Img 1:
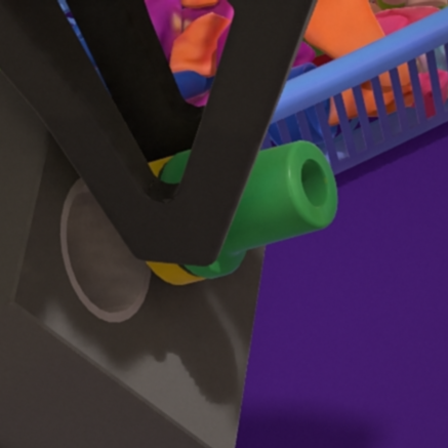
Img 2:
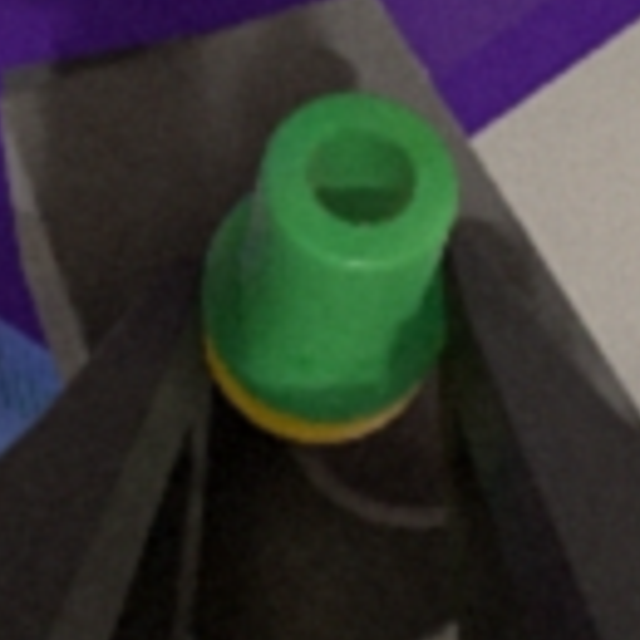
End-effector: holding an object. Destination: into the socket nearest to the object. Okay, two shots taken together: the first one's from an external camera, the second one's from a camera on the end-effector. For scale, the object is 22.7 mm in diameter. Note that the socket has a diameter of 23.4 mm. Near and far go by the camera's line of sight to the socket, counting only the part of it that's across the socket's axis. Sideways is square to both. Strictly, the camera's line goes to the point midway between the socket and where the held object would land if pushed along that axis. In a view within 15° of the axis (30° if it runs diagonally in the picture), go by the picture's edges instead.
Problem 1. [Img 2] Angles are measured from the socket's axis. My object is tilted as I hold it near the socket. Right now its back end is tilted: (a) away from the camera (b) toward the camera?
b

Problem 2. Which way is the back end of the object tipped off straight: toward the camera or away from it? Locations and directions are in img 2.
The back end is tipped toward the camera.

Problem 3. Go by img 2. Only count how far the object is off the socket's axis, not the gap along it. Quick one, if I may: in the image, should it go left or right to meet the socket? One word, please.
right

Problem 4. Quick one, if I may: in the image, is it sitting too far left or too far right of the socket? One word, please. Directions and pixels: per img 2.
left
